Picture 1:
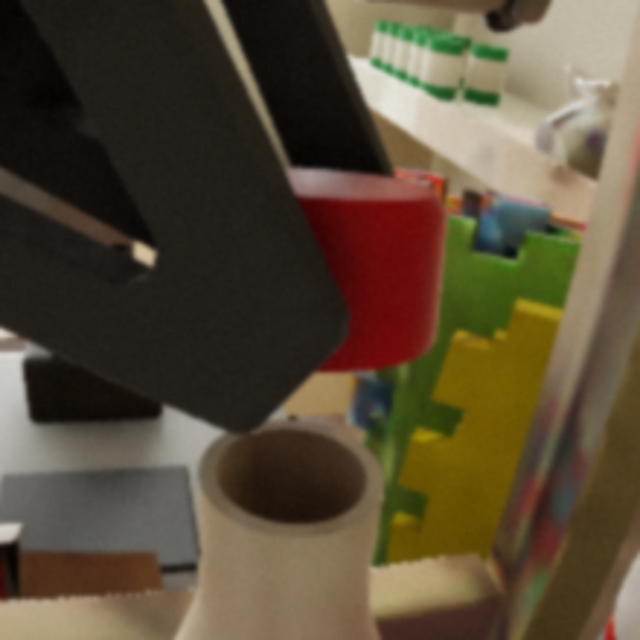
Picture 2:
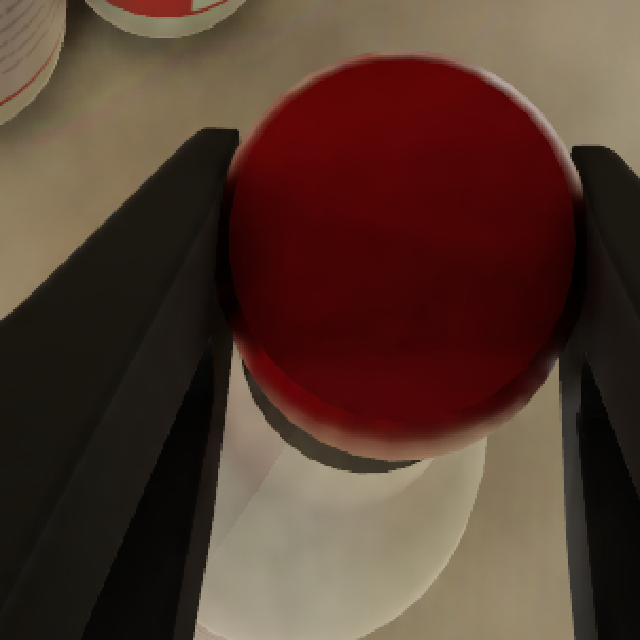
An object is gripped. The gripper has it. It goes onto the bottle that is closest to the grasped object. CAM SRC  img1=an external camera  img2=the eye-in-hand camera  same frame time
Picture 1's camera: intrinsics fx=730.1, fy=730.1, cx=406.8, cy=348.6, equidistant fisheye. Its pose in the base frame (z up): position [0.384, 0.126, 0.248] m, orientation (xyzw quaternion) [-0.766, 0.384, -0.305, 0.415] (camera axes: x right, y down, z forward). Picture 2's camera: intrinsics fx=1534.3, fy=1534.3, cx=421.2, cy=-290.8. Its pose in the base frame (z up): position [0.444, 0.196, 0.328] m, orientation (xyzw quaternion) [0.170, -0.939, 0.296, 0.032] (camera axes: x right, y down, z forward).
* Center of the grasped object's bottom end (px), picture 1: (309, 325)
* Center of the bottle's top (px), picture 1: (291, 472)
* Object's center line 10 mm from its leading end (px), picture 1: (316, 226)
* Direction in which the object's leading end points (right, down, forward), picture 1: [-0.10, 0.94, 0.33]
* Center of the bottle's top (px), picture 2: (368, 330)
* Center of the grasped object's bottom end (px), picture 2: (400, 267)
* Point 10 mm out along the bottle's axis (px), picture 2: (385, 302)
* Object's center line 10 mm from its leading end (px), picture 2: (401, 242)
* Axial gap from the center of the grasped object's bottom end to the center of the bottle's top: 19 mm
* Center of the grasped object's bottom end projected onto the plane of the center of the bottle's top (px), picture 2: (366, 324)
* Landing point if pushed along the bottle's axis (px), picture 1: (296, 473)

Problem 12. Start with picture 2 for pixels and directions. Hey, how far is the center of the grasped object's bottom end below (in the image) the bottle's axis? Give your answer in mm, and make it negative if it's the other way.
0

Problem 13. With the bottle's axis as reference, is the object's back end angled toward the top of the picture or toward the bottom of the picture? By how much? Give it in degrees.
Down, 4.6 degrees

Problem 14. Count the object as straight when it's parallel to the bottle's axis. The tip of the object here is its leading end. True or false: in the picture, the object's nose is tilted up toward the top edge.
True

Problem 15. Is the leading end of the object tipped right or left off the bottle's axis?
Right

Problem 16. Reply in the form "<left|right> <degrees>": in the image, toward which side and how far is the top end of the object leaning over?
left 8.1

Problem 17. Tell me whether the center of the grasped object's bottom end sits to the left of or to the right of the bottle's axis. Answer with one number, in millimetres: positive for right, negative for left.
0

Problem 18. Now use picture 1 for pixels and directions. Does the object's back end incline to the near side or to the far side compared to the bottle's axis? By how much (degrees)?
Far side, 9.1 degrees
